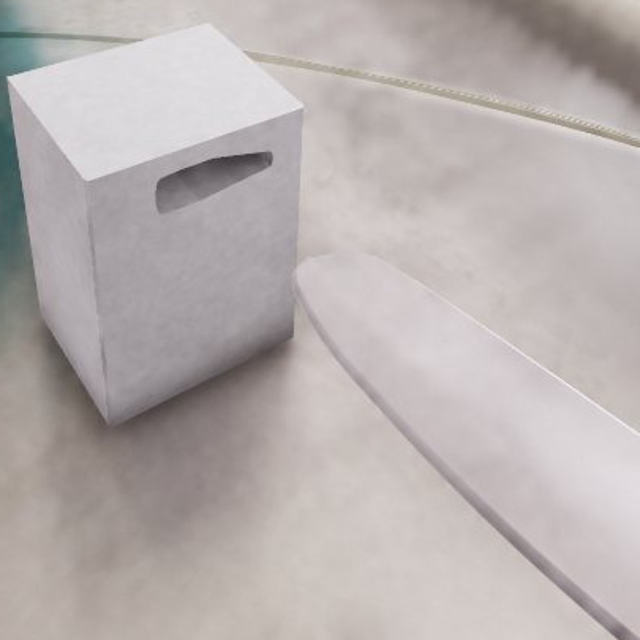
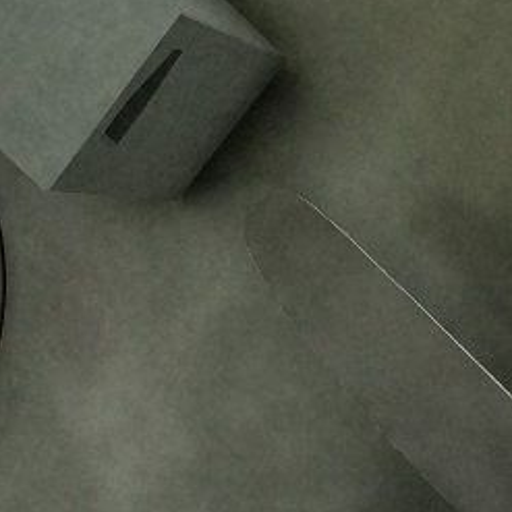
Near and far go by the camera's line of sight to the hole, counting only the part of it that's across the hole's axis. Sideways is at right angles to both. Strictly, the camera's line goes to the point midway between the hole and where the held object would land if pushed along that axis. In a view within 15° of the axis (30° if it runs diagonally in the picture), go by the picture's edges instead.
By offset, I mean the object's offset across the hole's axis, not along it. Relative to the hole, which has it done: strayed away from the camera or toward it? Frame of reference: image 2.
toward
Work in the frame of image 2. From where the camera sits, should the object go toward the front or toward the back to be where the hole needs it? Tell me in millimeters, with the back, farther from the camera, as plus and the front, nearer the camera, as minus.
+2.3 mm
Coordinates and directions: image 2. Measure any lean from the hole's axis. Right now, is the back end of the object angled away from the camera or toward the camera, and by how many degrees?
Toward the camera, 11 degrees
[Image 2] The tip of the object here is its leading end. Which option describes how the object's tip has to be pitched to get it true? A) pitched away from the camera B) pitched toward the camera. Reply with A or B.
B
